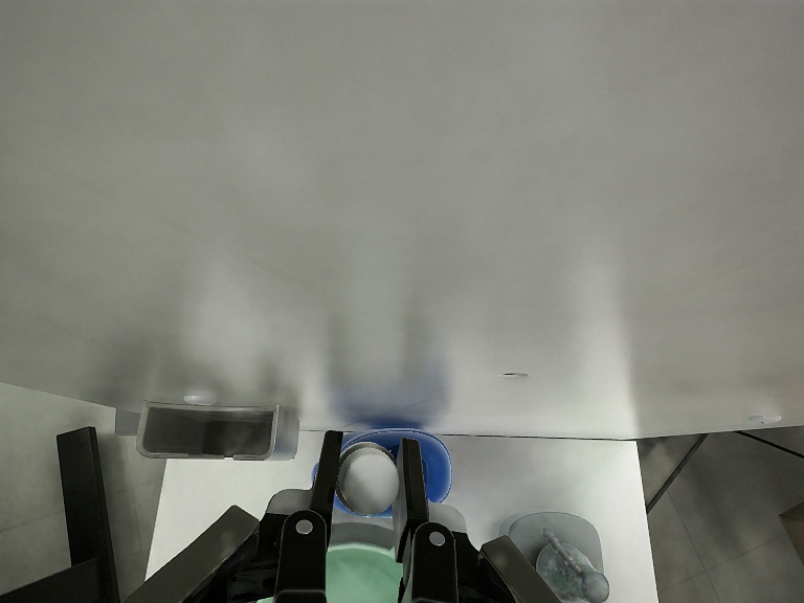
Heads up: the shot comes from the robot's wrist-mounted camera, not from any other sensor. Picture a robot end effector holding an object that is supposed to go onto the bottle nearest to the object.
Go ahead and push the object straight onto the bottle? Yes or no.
No. Swing the object's rear end 4° left and 3° toward the top of the picture, pivoting on its leading end. Move the object 14.9 mm right. Then slide it straight on.
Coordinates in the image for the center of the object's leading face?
[365, 476]
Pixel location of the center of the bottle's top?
[403, 474]
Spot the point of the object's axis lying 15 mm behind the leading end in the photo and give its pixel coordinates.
[368, 479]
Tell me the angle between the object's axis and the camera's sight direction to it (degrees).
7°
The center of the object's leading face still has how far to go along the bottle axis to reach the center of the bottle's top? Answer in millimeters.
Can't tell exactly when looking along the axis: roughly 0 to 10 mm. A look from the side would help.
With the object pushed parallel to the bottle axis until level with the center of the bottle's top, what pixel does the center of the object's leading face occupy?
[364, 476]
